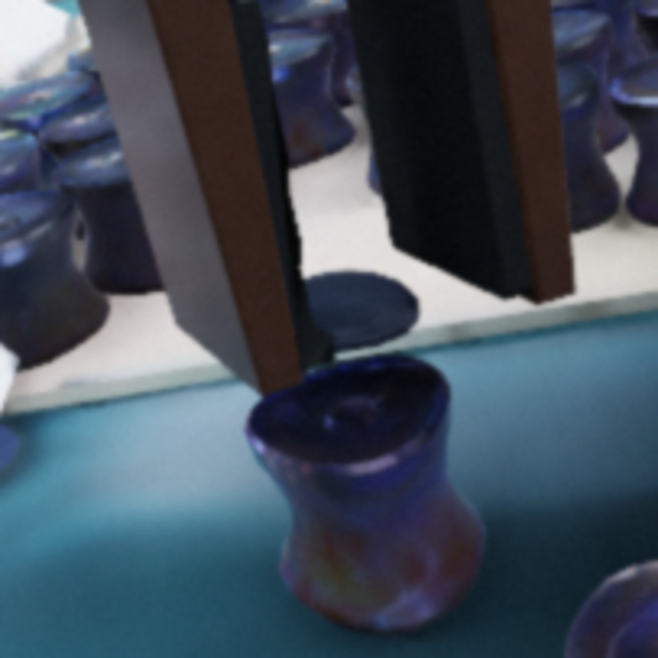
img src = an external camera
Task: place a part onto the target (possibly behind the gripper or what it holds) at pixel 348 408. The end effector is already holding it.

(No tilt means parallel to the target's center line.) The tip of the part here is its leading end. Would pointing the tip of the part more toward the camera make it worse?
Yes
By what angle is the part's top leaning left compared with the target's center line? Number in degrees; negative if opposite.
-4.6
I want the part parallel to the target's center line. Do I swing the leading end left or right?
Right
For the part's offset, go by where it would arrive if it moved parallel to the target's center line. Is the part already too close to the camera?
No
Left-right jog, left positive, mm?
1 mm
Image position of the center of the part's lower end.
(331, 317)
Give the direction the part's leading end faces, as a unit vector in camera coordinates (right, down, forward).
[0.17, 0.95, 0.25]
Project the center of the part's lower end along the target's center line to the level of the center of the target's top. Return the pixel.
(350, 394)
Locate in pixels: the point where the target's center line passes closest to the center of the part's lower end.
(328, 330)
